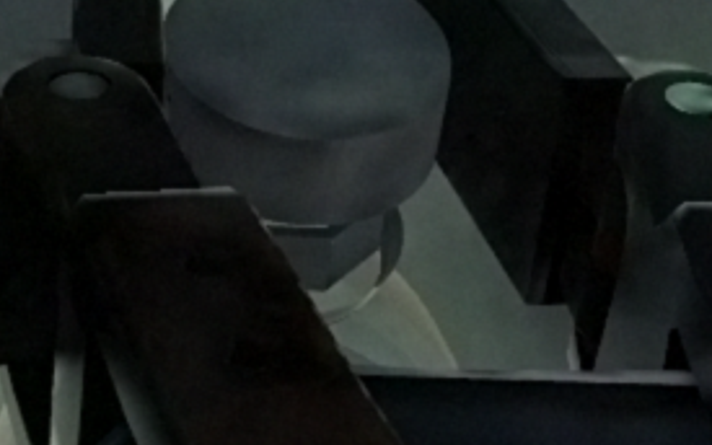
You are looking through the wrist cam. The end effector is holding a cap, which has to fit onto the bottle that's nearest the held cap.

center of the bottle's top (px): x=281, y=163
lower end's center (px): x=293, y=126
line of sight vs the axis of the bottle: 47°
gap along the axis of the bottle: 0.009 m
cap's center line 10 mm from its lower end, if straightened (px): x=303, y=49
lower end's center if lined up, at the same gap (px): x=289, y=98
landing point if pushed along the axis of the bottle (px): x=285, y=191
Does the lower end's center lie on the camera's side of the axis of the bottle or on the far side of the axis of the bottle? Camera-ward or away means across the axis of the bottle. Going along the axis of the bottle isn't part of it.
camera's side
